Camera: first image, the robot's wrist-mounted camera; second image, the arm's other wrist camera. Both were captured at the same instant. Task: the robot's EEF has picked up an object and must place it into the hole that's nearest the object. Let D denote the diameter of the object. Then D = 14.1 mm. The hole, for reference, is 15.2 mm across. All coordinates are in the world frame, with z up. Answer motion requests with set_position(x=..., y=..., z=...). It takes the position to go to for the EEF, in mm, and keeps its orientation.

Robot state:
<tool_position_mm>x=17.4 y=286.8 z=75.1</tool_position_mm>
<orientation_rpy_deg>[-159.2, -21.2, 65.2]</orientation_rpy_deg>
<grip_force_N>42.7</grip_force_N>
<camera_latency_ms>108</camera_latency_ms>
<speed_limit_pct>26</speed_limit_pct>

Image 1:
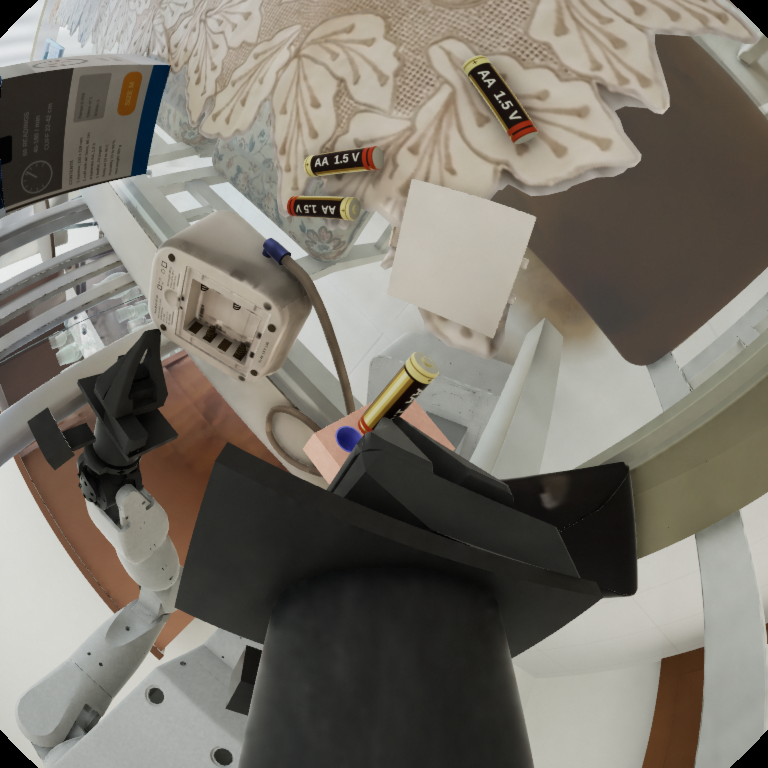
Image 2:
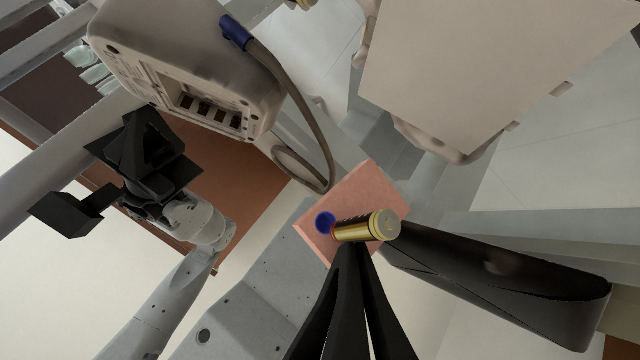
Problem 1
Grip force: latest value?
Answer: 42.7 N
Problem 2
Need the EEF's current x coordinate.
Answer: 17.4
